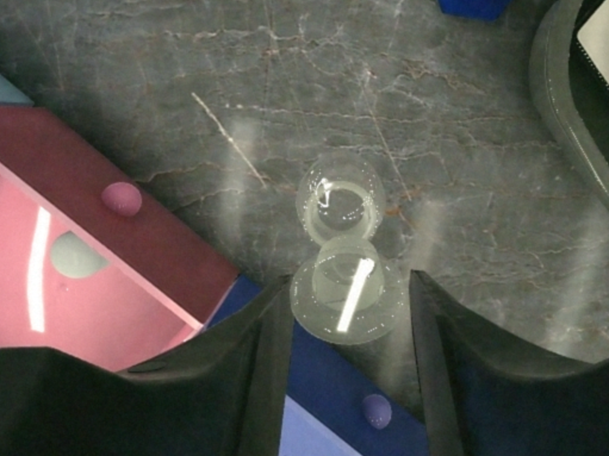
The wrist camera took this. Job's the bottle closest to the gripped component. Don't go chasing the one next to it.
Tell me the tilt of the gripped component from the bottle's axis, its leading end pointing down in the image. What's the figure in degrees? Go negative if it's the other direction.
-14.8
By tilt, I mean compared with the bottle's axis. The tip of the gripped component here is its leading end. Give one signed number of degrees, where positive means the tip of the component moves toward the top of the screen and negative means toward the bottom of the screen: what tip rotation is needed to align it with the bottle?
-14.8
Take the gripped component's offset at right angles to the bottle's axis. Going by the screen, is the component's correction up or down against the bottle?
The correction is up on the screen.
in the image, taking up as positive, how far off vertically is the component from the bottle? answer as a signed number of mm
-9 mm
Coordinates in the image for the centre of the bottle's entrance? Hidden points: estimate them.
(340, 216)
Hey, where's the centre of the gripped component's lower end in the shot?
(348, 260)
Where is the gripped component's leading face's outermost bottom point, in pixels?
(348, 285)
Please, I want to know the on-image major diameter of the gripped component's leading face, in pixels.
61
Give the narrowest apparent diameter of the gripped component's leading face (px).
51
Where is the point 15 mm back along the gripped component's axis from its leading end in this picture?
(348, 285)
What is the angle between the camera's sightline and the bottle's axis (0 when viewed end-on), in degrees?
12.7
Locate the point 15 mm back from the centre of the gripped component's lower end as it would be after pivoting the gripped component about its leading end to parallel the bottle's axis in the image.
(348, 274)
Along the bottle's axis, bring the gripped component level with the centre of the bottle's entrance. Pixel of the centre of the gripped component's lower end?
(347, 237)
